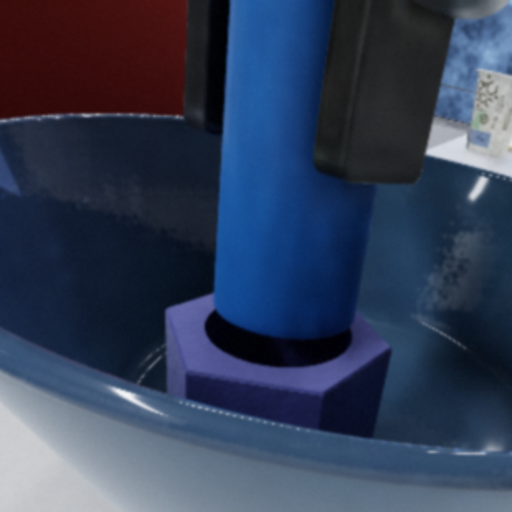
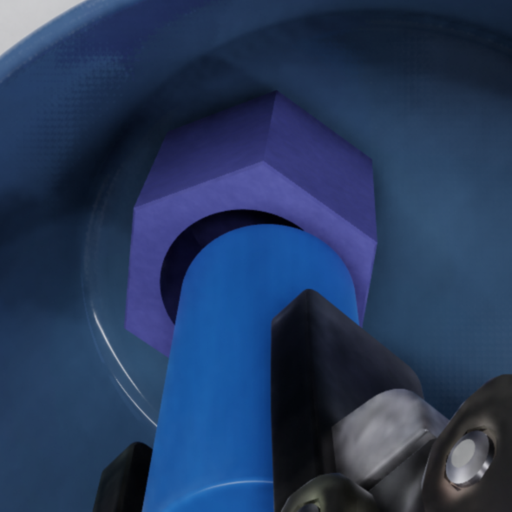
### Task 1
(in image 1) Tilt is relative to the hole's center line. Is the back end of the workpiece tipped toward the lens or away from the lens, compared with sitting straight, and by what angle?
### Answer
Away from the lens, 3°
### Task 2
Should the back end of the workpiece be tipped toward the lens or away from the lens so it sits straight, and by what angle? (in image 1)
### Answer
Toward the lens, 3°
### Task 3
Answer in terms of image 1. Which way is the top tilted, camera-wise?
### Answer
Away from the camera.
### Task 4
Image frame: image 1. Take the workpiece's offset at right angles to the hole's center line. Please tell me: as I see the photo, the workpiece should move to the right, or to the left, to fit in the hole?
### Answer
To the left
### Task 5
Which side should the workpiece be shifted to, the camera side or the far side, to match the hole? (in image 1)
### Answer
The camera side, 3.9 mm.
